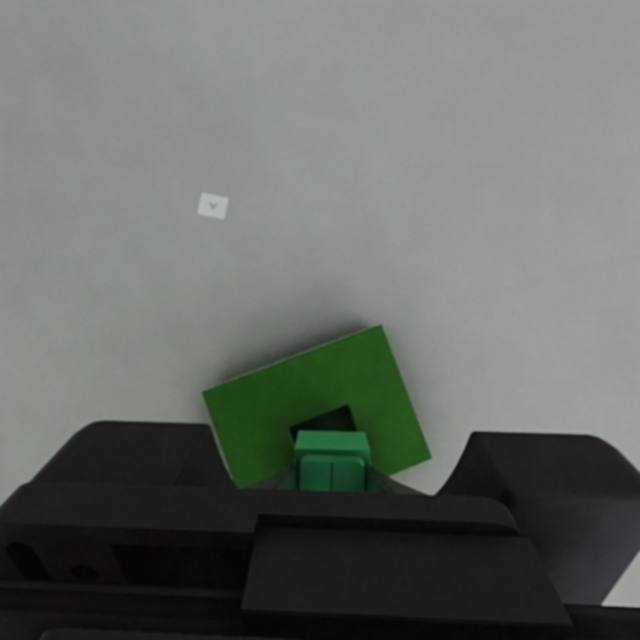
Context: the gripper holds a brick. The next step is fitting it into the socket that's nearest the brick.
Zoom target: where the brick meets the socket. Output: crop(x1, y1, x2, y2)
crop(220, 360, 400, 540)
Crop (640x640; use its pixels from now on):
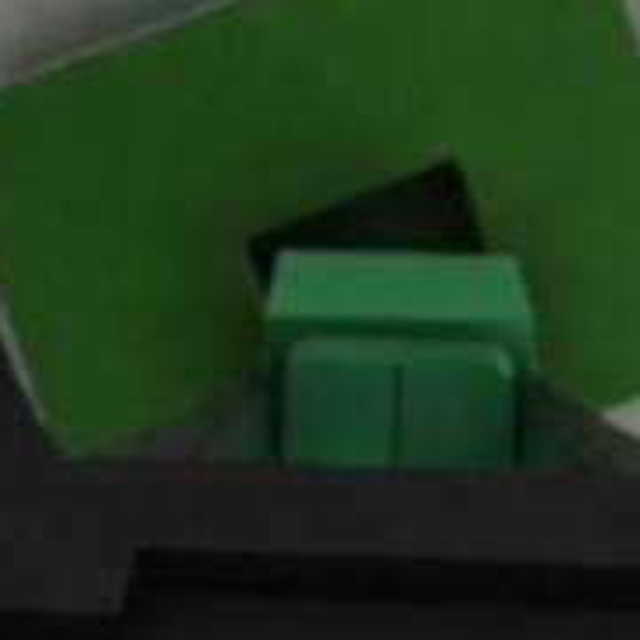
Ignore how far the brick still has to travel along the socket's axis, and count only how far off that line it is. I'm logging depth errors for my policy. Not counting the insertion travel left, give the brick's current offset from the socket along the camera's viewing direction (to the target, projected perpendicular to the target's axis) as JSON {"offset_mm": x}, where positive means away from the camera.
{"offset_mm": 3.4}
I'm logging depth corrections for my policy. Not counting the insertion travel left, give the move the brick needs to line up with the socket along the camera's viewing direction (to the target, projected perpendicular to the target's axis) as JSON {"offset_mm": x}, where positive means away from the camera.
{"offset_mm": -3.4}
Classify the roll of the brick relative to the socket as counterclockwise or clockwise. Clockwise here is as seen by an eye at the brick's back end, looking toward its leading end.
clockwise
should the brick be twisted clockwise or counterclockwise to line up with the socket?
counterclockwise
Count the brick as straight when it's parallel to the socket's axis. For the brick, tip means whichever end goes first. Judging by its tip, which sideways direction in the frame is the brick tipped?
Right
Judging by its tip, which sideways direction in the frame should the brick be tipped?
Left
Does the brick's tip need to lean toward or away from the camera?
It needs to lean away from the camera.
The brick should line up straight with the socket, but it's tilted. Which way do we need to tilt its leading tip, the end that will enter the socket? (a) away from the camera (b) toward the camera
a
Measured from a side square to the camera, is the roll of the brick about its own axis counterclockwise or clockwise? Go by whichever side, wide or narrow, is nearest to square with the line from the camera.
clockwise
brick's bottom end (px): [395, 367]
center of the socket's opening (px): [387, 313]
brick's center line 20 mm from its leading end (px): [396, 450]
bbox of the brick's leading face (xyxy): [277, 249, 516, 483]
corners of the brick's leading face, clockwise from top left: [279, 249], [516, 255], [510, 483], [277, 476]
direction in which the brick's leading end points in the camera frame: [0.03, -0.07, 1.00]
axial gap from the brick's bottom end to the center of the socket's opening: 11.7 mm
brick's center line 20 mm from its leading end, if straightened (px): [411, 428]
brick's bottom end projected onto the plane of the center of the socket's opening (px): [387, 337]
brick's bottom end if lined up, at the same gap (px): [395, 340]
